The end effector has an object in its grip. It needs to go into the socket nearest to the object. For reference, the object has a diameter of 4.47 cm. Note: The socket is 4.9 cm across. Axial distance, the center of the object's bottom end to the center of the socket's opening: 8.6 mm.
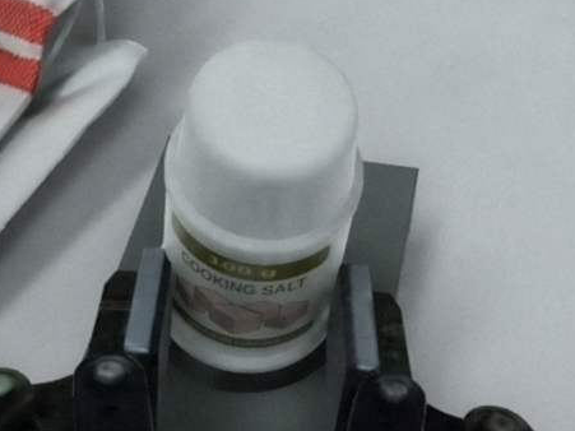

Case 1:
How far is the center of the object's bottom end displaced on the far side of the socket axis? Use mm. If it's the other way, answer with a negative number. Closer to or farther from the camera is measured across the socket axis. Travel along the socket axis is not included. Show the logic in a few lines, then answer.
Lower end at [247, 287], socket at [250, 306]
Gap along the axis ≈ 8.6 mm
Pushed straight in, it lands at [249, 307]
Its miss has a component of 1.5 px closer to the camera
Scale that way ≈ 3.34 px/mm
Offset = 1.5 / 3.34 = 0.4 mm
Answer: -0.4

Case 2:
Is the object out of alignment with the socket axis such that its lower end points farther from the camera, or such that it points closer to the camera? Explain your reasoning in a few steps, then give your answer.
Lower end at [247, 287]
50 mm back along its center line: [264, 165]
If it were straight, that would be at [231, 134]
The difference has a component of 30.3 px closer to the camera
At about 3.84 px/mm, that's 30.3 / 3.84 = 7.9 mm
Its upper end leans asin(7.9 / 50) = 9° that way, so its lower end points farther from the camera
Answer: Farther

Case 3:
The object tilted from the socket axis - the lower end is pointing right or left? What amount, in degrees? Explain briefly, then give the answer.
Lower end at [247, 287]
50 mm back along its center line: [264, 165]
If it were straight, that would be at [231, 134]
The difference has a component of 29.6 px right
At about 5.28 px/mm, that's 29.6 / 5.28 = 5.6 mm
Its upper end leans asin(5.6 / 50) = 6° that way, so its lower end points left
Answer: 6° left
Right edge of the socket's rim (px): [349, 295]
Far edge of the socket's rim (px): [242, 229]
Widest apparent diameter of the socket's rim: 199 px
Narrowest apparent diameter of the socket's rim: 163 px
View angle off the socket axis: 35°
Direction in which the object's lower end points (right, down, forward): [-0.07, 0.41, 0.91]
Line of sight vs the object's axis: 27°
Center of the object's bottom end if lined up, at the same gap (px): [248, 285]
